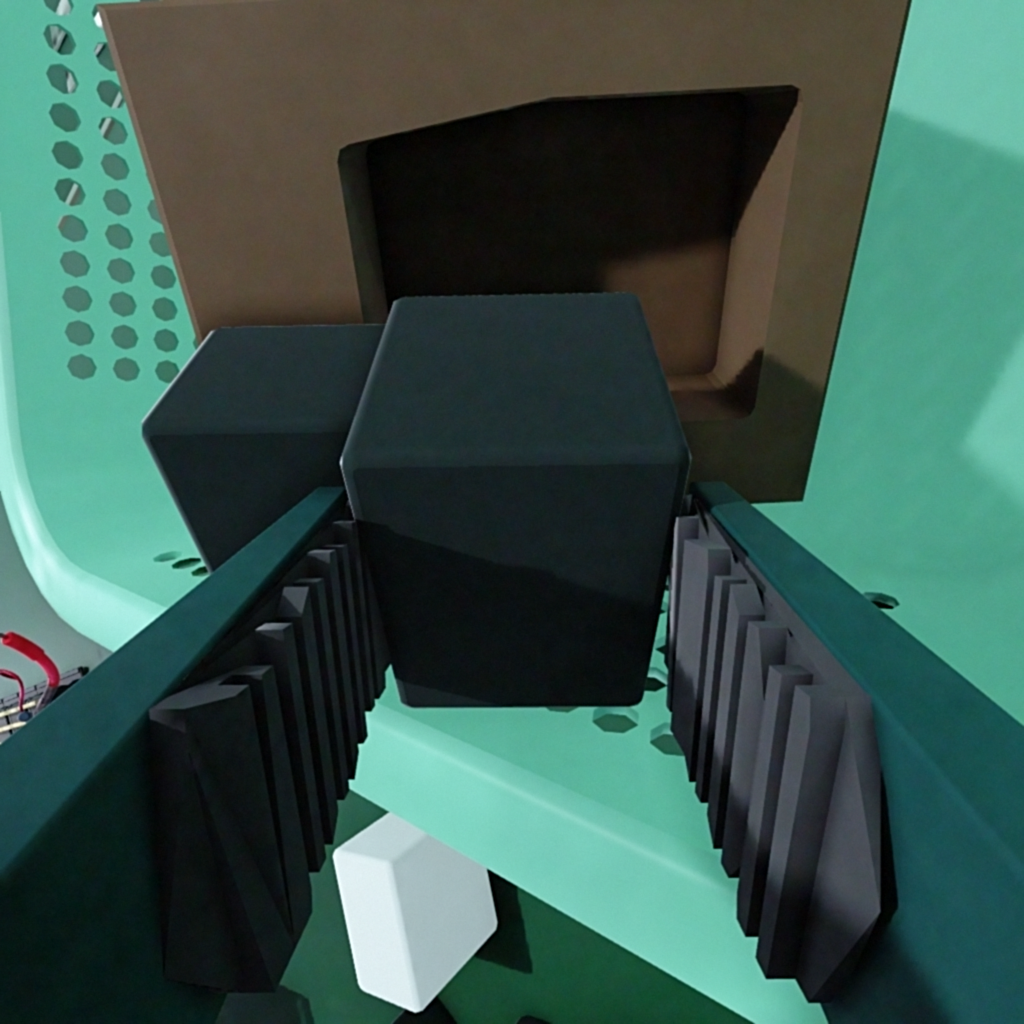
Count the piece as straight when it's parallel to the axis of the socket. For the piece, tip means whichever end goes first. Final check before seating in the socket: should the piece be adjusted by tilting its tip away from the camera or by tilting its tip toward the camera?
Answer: It should be adjusted by tilting its tip 11° away from the camera.

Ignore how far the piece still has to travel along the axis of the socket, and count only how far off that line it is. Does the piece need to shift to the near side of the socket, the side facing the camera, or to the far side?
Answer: near

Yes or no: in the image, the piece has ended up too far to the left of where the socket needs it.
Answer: Yes

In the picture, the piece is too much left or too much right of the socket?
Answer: Too much left

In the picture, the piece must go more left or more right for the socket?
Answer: More right
